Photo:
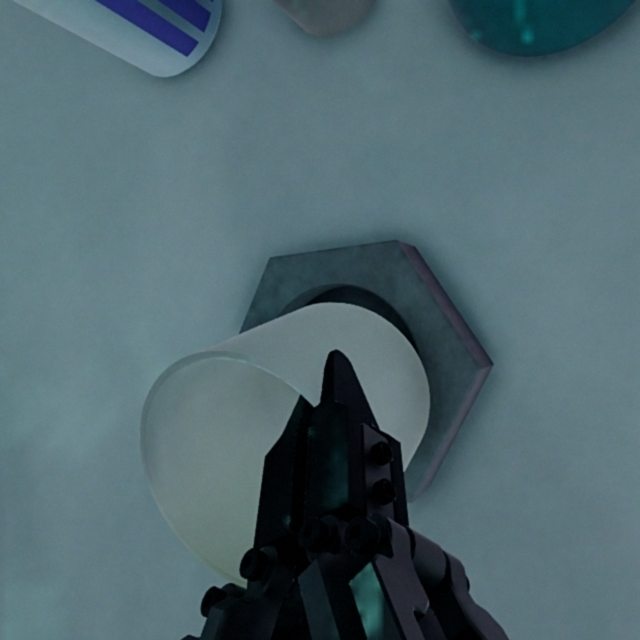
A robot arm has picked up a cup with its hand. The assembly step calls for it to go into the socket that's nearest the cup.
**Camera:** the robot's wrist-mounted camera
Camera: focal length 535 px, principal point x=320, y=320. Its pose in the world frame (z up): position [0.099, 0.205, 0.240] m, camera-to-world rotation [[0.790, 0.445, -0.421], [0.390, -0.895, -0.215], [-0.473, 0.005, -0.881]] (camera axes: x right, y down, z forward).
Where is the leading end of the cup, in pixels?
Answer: x=343, y=387
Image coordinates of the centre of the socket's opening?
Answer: x=335, y=372
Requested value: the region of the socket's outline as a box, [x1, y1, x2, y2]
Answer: [262, 283, 421, 460]
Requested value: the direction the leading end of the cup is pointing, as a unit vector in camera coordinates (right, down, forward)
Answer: [0.44, -0.25, 0.86]
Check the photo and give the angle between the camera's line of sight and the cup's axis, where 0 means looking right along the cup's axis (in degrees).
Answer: 33
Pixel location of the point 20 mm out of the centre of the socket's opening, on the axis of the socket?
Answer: x=313, y=376
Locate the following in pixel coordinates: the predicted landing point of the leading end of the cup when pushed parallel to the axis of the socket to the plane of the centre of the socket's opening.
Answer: x=353, y=385
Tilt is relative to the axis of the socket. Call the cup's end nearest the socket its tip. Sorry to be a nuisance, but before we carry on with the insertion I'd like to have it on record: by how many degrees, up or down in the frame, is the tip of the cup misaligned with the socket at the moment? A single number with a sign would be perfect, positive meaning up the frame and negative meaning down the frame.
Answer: +14°
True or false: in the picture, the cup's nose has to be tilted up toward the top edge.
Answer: False
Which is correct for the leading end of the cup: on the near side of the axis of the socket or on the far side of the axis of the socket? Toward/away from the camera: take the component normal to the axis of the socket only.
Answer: near side
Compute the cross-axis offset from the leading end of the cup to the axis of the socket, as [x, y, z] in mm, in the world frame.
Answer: [-10.3, 0.9, 0.0]
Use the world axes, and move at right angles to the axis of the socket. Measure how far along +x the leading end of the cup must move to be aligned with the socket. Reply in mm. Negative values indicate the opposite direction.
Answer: -10
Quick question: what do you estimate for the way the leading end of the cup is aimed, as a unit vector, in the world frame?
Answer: [-0.13, 0.21, -0.97]
